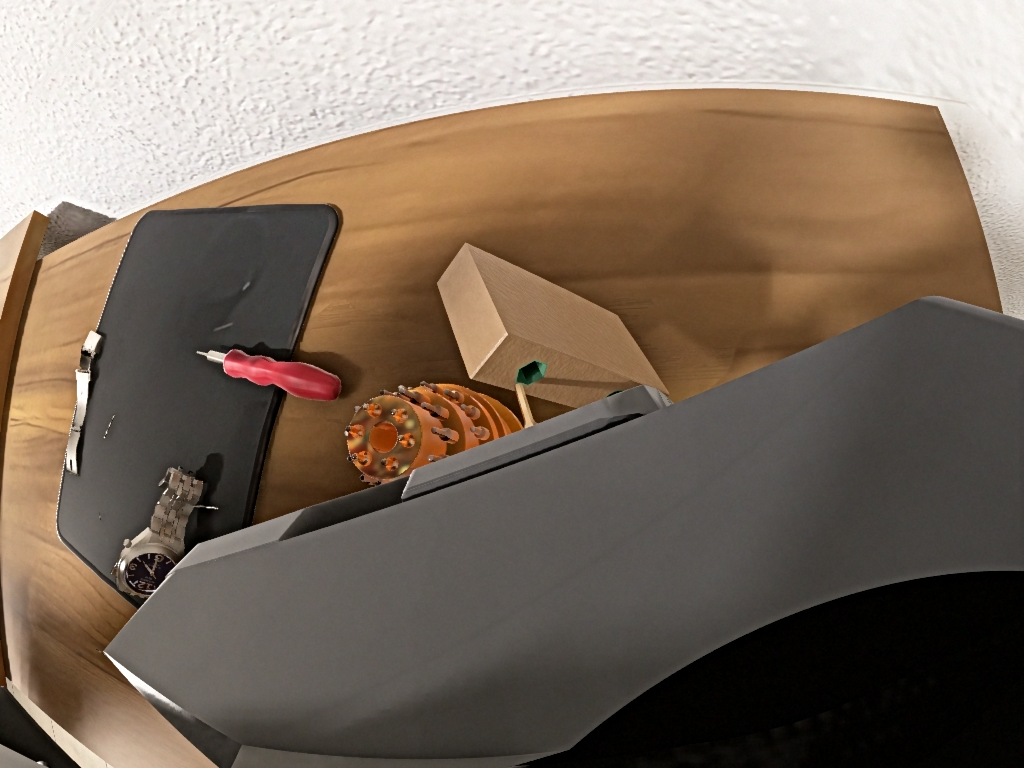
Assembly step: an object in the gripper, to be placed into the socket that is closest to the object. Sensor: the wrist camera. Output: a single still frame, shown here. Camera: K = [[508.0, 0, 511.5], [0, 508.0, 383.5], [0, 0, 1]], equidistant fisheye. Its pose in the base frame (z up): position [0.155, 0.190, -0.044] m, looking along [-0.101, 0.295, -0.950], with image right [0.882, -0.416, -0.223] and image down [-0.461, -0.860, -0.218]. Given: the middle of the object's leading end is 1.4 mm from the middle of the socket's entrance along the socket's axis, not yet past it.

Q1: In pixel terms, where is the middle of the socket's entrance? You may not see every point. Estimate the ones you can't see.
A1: (531, 373)
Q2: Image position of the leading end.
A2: (517, 383)
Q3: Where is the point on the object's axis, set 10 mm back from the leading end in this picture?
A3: (529, 423)
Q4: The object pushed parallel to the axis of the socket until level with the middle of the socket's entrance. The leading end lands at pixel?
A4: (515, 379)
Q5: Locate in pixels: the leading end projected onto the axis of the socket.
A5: (533, 377)
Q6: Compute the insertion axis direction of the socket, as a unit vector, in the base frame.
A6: [0.00, 0.93, -0.37]
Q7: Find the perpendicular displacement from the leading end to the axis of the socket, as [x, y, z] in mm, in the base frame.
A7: [3.9, -0.3, -0.7]
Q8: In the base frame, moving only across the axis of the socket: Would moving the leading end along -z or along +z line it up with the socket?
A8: -z
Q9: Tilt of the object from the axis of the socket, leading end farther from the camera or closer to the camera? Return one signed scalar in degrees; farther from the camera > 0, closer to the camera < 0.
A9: -20
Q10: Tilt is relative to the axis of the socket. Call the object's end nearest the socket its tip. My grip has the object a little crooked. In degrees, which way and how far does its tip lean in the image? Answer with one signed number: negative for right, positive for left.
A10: -7°
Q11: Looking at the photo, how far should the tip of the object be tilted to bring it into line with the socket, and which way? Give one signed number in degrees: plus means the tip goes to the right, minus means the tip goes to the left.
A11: -7°
